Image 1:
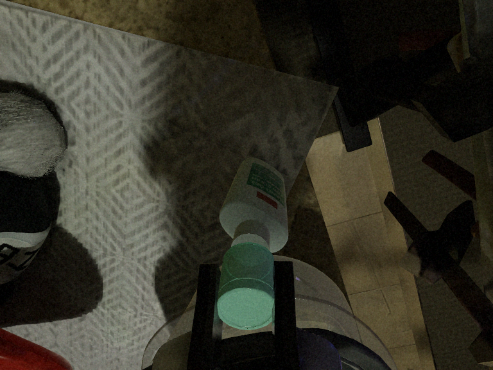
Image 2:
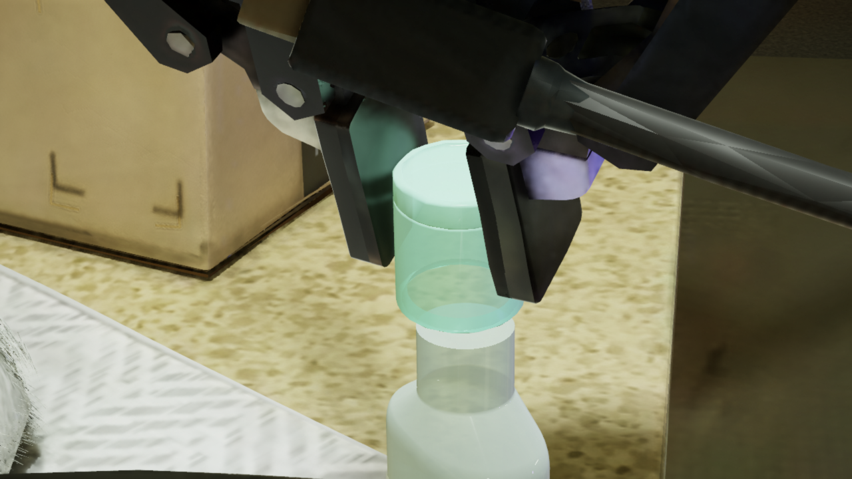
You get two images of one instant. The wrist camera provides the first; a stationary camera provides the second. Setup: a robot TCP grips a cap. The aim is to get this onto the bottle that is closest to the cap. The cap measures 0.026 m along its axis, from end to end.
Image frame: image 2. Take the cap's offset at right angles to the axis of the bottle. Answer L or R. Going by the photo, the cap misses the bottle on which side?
L
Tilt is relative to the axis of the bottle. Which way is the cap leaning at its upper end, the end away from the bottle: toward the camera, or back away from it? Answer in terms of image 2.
Toward the camera
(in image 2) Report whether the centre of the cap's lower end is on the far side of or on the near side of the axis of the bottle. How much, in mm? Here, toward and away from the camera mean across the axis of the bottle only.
1.6 mm to the near side
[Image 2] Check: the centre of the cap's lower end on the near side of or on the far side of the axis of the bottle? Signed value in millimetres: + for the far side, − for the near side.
-1.6
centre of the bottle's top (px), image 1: (250, 250)
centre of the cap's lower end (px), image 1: (248, 262)
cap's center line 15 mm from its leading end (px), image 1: (247, 288)
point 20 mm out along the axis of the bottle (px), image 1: (245, 278)
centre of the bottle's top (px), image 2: (465, 325)
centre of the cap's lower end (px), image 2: (460, 297)
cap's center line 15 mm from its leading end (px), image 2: (459, 224)
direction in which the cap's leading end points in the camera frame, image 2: [0.02, 0.85, 0.53]
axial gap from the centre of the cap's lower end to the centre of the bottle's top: 6.4 mm
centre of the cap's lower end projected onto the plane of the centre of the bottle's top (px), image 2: (460, 329)
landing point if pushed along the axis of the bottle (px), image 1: (250, 253)
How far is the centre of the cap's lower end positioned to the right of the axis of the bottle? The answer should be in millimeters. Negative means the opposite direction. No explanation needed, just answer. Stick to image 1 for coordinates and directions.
0.2
